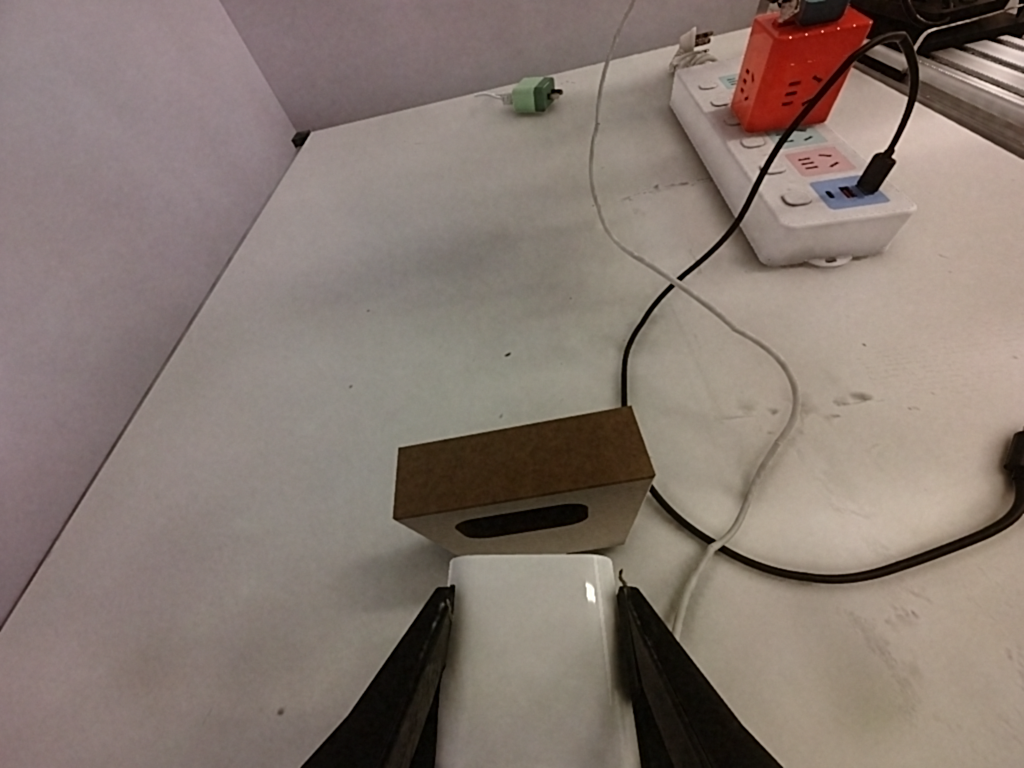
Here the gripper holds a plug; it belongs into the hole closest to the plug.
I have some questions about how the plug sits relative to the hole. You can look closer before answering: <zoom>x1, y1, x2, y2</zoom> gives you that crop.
<zoom>260, 328, 700, 768</zoom>
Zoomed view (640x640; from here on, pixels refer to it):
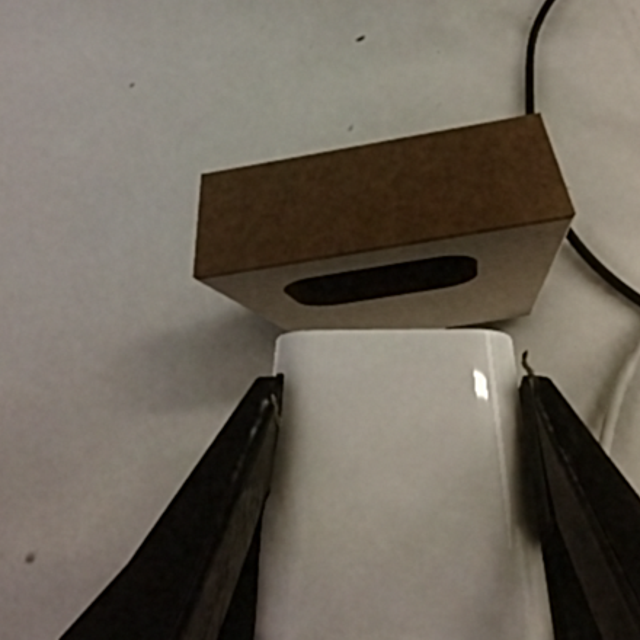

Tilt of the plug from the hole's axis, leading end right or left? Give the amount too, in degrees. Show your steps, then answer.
Leading end at (393, 345)
30 mm back along its center line: (397, 559)
If it were straight, that would be at (420, 556)
The difference has a component of 22.8 px left
At about 6.42 px/mm, that's 22.8 / 6.42 = 3.6 mm
Its tail end leans asin(3.6 / 30) = 7° that way, so its leading end points right
=> 7° right

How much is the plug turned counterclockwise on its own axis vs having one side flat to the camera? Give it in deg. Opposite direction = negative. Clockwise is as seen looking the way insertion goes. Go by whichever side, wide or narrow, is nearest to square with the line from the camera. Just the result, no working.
3

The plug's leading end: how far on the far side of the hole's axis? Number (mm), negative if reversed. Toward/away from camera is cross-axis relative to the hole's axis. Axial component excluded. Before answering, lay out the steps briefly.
Leading end at (393, 345), hole at (383, 283)
Gap along the axis ≈ 14.9 mm
Pushed straight in, it lands at (383, 266)
Its miss has a component of 16.9 px to the near side
Scale that way ≈ 1.24 px/mm
Offset = 16.9 / 1.24 = 13.6 mm
=> -13.6

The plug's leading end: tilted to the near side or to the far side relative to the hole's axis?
Far side

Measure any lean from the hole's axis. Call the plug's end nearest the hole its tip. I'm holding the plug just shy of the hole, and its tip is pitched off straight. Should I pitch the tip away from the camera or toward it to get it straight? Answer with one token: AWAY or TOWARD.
TOWARD

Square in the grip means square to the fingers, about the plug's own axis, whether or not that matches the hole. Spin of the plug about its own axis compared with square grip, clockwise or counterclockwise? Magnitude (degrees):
4° counterclockwise

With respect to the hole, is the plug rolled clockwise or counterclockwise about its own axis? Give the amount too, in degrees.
4° clockwise

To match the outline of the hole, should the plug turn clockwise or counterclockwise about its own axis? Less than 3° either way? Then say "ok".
Counterclockwise

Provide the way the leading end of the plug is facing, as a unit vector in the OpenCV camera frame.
[0.01, -0.79, 0.61]
